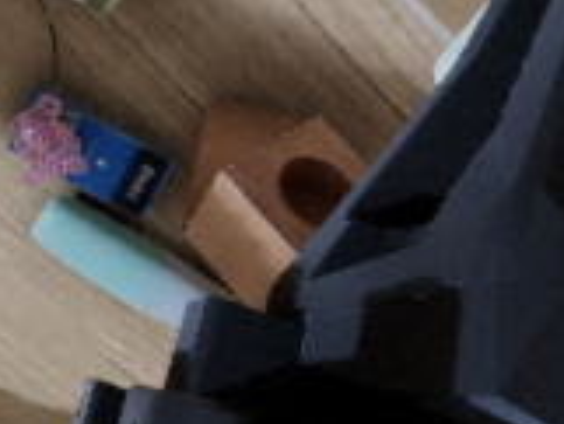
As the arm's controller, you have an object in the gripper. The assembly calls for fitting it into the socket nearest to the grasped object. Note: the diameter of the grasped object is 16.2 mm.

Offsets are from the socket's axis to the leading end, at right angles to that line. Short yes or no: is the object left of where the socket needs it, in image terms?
No
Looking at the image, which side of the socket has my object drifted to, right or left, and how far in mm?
Right, 11.2 mm
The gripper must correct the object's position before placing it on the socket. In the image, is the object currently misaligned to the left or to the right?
To the right
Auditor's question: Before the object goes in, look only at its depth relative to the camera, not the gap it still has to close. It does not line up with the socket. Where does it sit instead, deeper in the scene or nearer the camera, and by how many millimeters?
Nearer the camera, 12.5 mm
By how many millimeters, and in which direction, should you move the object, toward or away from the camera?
12.5 mm away from the camera
